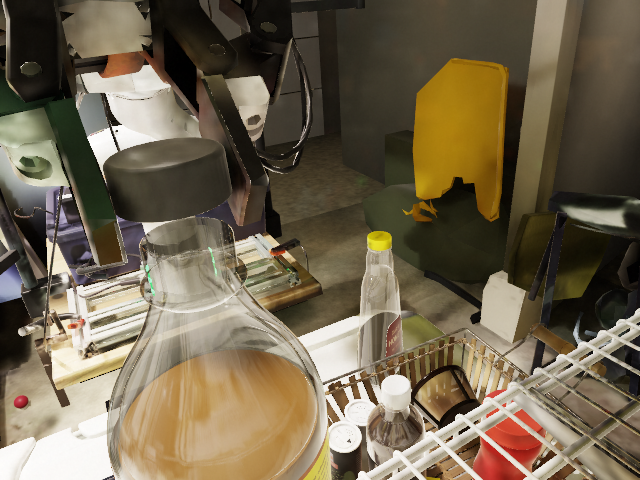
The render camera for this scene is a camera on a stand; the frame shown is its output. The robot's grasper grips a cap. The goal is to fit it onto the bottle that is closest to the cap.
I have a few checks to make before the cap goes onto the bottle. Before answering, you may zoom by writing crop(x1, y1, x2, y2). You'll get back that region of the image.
crop(80, 110, 260, 290)
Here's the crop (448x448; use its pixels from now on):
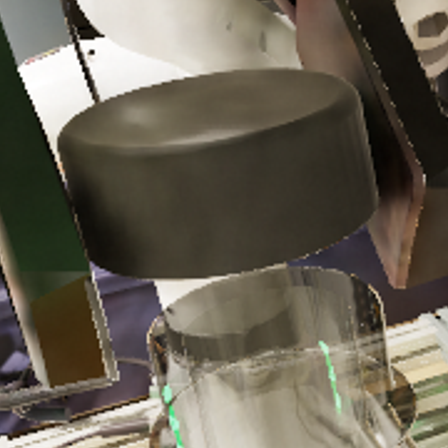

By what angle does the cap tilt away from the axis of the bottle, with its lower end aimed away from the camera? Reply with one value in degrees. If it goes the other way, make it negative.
0

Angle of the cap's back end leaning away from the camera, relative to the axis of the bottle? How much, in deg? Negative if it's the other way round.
0

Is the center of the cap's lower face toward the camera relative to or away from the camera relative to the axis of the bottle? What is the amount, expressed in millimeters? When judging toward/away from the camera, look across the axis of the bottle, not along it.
3 mm away
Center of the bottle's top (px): (262, 309)
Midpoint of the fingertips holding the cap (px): (267, 289)
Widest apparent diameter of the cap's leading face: 297 px
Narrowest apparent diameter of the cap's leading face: 97 px
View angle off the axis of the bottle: 66°
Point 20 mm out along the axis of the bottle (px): (224, 130)
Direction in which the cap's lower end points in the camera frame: [0.08, 0.89, 0.45]
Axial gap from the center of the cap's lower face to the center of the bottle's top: 9 mm
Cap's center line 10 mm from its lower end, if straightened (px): (216, 130)
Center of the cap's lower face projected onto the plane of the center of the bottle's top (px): (253, 299)
